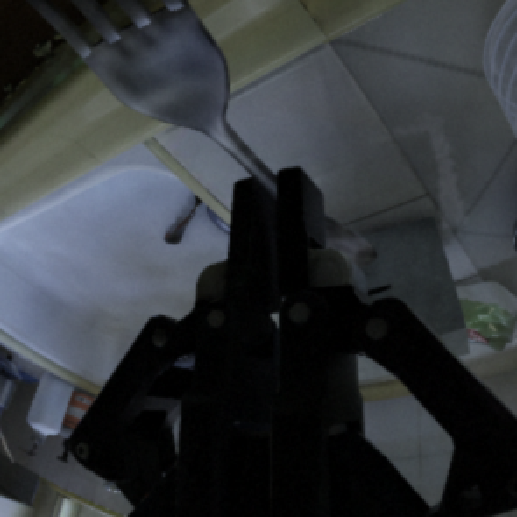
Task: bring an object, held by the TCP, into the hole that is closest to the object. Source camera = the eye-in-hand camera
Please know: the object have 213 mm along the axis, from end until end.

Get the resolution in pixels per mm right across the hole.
1.8
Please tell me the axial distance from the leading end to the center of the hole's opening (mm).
28.5 mm
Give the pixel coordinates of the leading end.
(363, 266)
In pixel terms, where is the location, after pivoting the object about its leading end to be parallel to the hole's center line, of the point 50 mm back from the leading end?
(333, 205)
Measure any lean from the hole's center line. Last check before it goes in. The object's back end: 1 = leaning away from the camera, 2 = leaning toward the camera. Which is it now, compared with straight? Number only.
2
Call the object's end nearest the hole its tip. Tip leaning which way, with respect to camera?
Away from the camera.
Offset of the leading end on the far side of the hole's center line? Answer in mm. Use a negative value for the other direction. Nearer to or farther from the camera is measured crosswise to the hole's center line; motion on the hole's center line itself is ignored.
-1.6
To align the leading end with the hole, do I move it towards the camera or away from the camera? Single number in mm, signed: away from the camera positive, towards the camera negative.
+1.6
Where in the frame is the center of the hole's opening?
(367, 293)
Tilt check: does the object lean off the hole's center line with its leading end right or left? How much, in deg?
Right, 8 deg
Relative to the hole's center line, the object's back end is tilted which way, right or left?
Left
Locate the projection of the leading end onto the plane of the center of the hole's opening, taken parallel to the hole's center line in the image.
(376, 291)
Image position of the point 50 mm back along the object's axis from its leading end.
(328, 233)
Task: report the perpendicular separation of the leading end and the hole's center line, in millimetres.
4.7 mm
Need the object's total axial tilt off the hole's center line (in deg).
15 deg
